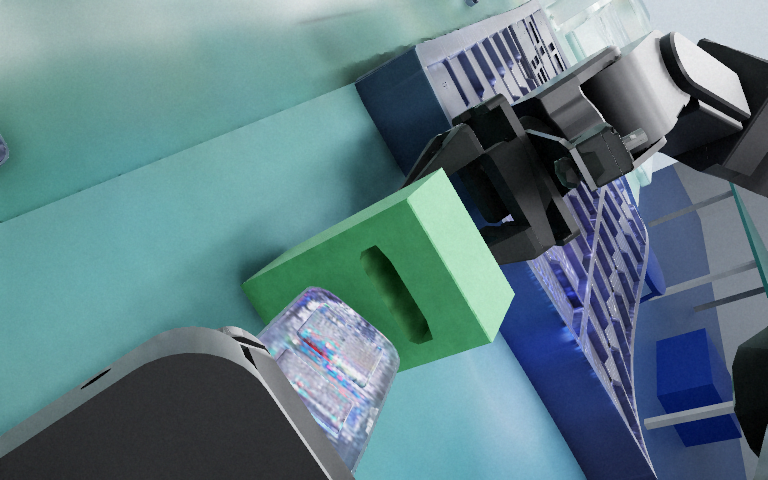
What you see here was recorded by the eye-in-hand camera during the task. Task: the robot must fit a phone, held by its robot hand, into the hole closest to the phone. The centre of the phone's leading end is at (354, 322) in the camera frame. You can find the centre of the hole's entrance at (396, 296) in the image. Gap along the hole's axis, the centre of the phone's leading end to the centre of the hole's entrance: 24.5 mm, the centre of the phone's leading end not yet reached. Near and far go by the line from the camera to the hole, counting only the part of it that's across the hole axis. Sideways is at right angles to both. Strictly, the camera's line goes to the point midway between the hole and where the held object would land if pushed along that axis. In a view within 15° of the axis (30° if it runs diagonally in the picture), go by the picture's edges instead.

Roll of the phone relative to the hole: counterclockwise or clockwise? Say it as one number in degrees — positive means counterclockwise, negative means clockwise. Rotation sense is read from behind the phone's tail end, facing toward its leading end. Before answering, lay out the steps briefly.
Across its leading end, its midline runs from (321, 294) to (388, 349)
Matched to the hole, that would run from (332, 285) to (376, 357)
So it's rolled about 21° counterclockwise
Answer: 21

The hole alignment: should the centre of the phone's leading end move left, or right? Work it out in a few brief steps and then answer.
Leading end at (354, 322), hole at (396, 296)
Gap along the axis ≈ 24.5 mm
Pushed straight in, it lands at (379, 294)
Its miss has a component of 14.3 px left
Scale that way ≈ 2.31 px/mm
Offset = 14.3 / 2.31 = 6.2 mm
Answer: Right

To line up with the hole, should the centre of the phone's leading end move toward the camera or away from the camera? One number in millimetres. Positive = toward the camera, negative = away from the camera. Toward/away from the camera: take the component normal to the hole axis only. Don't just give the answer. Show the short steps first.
Leading end at (354, 322), hole at (396, 296)
Gap along the axis ≈ 24.5 mm
Pushed straight in, it lands at (379, 294)
Its miss has a component of 9.1 px away from the camera
Scale that way ≈ 1.84 px/mm
Offset = 9.1 / 1.84 = 4.9 mm
Answer: 4.9

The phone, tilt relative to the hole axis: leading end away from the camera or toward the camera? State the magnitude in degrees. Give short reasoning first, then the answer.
Leading end at (354, 322)
50 mm back along its center line: (309, 388)
If it were straight, that would be at (287, 397)
The difference has a component of 19.5 px toward the camera
At about 2.07 px/mm, that's 19.5 / 2.07 = 9.4 mm
Its tail end leans asin(9.4 / 50) = 11° that way, so its leading end points away from the camera
Answer: Away, 11°

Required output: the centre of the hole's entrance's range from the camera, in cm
25.3 cm

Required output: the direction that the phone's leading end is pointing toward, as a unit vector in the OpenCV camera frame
[0.24, -0.30, 0.92]

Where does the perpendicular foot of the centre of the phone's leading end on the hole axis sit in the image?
(372, 325)
